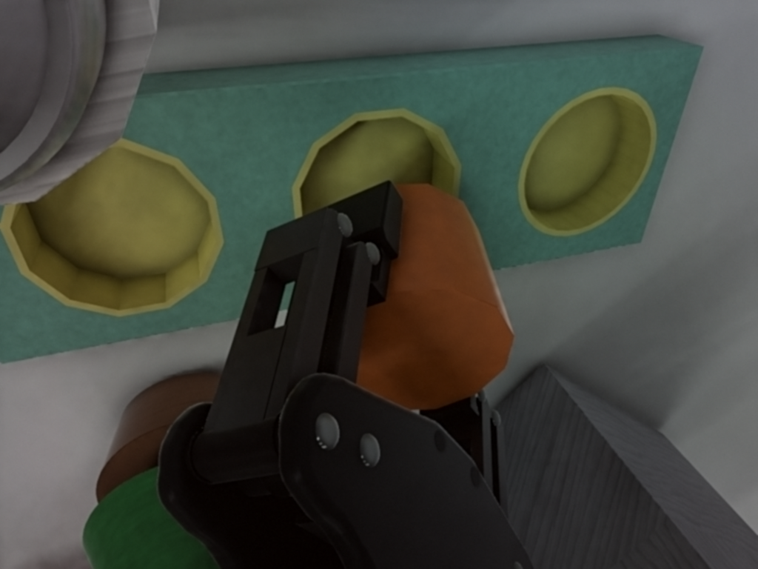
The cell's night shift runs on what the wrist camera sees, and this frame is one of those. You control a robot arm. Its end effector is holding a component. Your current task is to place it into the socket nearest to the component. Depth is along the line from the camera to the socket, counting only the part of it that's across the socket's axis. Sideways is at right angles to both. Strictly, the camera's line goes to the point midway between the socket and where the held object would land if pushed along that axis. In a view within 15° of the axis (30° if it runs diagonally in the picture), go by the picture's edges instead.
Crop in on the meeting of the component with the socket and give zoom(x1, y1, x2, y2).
zoom(230, 50, 650, 470)
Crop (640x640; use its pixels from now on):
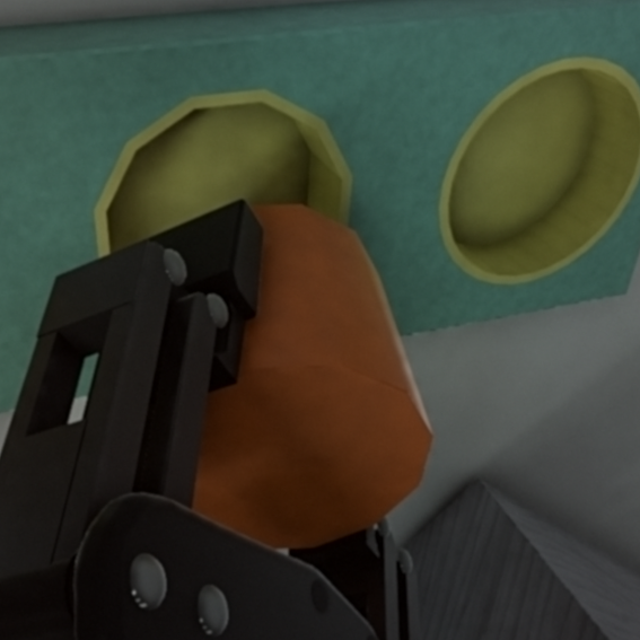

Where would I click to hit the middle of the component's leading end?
(262, 301)

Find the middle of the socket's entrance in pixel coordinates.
(228, 225)

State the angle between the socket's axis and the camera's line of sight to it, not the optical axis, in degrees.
31

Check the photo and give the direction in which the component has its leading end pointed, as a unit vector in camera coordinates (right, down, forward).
[-0.07, -0.68, 0.73]

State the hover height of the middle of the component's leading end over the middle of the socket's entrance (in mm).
12

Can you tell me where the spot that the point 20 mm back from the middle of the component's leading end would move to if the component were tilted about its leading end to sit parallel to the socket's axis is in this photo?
(303, 361)

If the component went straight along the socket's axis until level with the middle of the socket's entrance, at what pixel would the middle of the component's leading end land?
(242, 272)

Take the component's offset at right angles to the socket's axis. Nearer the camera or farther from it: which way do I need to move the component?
Nearer the camera.

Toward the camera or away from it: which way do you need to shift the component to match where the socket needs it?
Toward

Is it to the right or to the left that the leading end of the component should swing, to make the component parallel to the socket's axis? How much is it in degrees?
16° left

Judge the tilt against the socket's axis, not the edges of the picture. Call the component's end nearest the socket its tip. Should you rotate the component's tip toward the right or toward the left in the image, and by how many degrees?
Toward the left, 16°

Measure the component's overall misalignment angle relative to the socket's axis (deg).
16
